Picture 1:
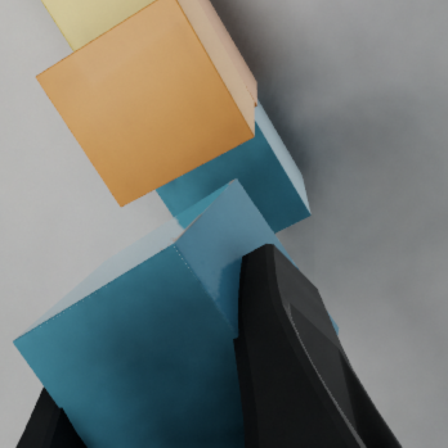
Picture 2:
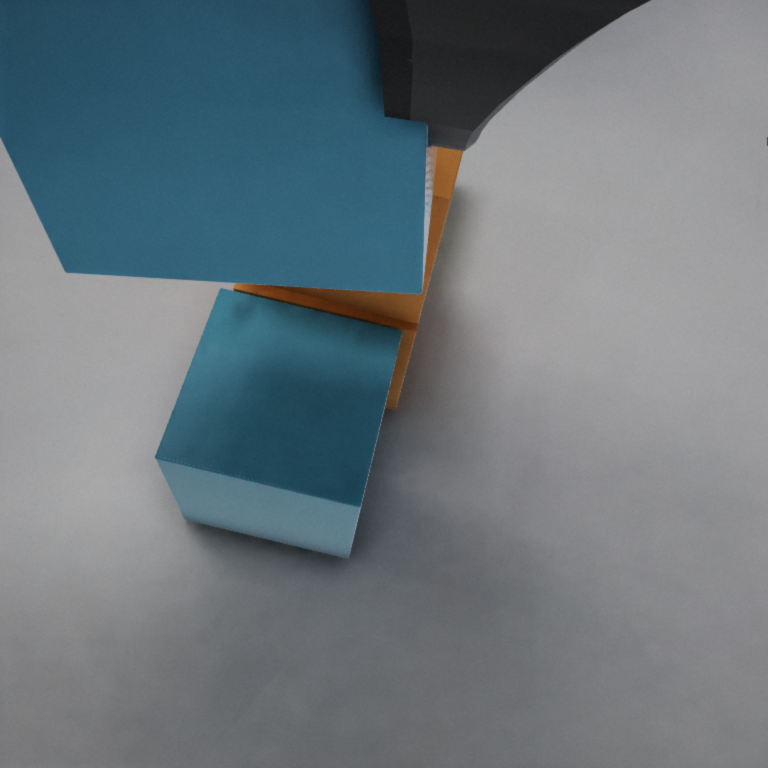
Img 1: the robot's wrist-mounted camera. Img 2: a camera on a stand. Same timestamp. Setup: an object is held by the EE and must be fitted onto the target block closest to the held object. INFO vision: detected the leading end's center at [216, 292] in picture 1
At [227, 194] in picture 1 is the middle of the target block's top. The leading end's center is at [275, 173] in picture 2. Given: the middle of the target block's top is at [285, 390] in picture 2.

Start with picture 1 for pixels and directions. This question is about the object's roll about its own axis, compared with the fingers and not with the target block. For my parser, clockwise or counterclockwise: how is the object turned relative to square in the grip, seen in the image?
counterclockwise
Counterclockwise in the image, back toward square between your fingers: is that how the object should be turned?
No
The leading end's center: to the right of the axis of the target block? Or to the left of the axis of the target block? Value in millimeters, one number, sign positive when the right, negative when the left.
0.1
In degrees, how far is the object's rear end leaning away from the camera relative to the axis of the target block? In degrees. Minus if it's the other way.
-3
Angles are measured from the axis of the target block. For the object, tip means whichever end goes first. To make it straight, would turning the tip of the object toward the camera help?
Yes
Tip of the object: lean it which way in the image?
Left
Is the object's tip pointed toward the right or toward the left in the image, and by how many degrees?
Toward the right, 13°
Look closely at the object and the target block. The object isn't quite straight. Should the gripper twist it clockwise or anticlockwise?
clockwise
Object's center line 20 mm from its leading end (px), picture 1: [188, 335]
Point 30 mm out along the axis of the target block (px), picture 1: [222, 232]
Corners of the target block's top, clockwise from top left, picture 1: [142, 172], [250, 111], [312, 216], [206, 268]
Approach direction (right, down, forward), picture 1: [0.13, -0.35, 0.93]
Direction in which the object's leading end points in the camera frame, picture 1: [0.34, -0.28, 0.90]
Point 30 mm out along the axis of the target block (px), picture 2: [282, 309]
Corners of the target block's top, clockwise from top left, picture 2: [219, 285], [404, 329], [361, 508], [152, 458]
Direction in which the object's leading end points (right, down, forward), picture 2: [0.02, 0.62, 0.79]
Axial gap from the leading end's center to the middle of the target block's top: 62.3 mm
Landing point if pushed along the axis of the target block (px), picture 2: [284, 391]
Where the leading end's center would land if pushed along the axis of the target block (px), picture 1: [227, 195]
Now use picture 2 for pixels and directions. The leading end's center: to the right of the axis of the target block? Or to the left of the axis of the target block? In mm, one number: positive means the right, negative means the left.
-0.3
